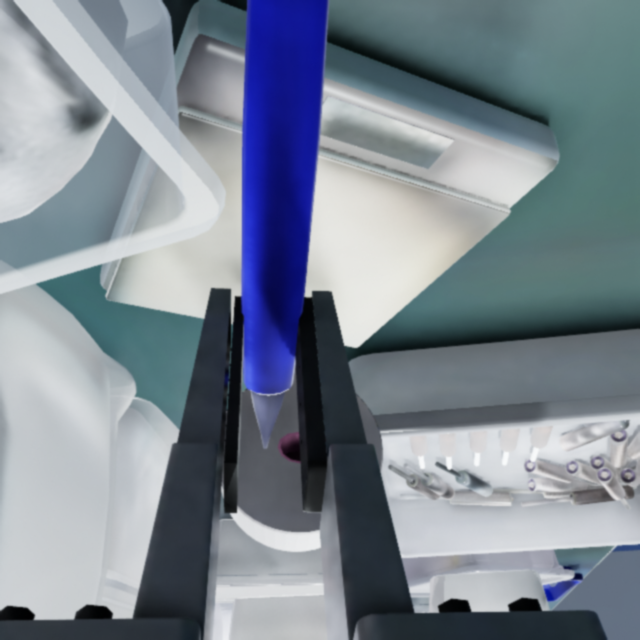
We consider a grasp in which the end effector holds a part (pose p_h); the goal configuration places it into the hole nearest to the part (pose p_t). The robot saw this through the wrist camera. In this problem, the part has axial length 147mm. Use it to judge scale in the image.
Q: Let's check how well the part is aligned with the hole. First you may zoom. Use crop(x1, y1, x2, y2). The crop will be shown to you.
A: crop(170, 380, 350, 560)
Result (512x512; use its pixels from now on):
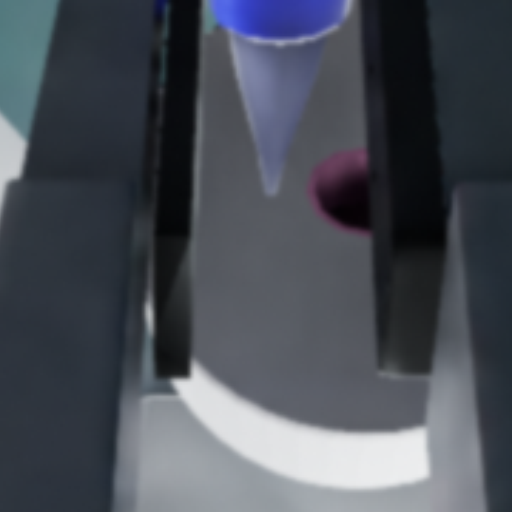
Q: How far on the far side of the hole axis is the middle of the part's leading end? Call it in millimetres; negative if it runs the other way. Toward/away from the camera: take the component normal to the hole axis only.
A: -7.5
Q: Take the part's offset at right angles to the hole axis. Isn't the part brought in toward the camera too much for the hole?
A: Yes
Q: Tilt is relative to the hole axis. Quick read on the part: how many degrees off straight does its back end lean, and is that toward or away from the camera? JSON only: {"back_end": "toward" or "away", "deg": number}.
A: {"back_end": "away", "deg": 14.5}
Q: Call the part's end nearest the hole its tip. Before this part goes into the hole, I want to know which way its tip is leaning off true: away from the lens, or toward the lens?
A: Toward the lens
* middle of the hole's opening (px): (368,192)
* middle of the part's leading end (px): (270,194)
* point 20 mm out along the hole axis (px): (376,121)
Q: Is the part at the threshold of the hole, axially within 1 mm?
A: no
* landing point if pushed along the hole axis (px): (272,262)
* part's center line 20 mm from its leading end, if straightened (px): (269,112)
